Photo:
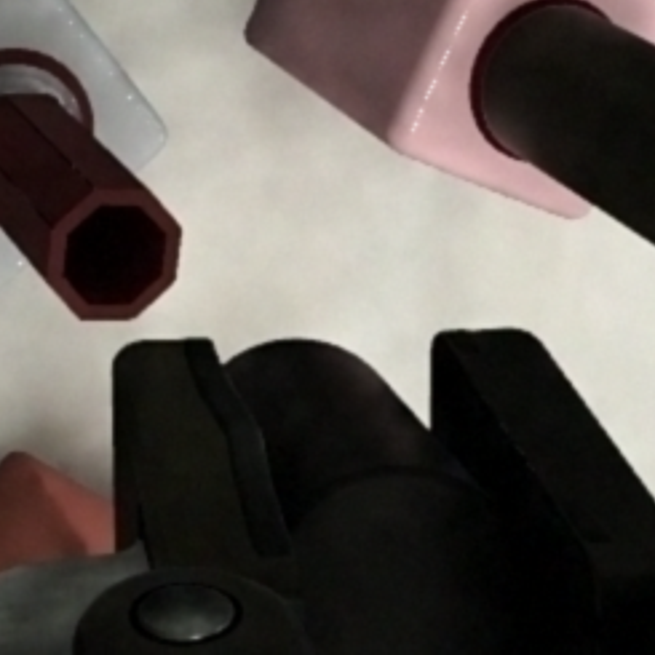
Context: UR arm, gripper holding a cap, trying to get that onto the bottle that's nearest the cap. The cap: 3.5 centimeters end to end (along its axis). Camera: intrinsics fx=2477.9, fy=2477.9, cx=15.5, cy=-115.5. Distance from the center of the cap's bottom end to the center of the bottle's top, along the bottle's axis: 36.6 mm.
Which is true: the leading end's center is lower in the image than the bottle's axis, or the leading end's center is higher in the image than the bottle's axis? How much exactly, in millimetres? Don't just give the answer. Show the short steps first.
Leading end at (293, 452), bottle at (114, 254)
Gap along the axis ≈ 36.6 mm
Pushed straight on, it lands at (124, 270)
Its miss has a component of 16.8 px down in the image
Scale that way ≈ 10.92 px/mm
Offset = 16.8 / 10.92 = 1.5 mm
Answer: Lower, 1.5 mm

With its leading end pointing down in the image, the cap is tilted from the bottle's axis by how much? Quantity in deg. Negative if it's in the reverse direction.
11
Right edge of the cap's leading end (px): (408, 444)
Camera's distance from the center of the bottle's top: 21.5 cm
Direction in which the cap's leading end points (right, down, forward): [-0.06, -0.04, 1.00]
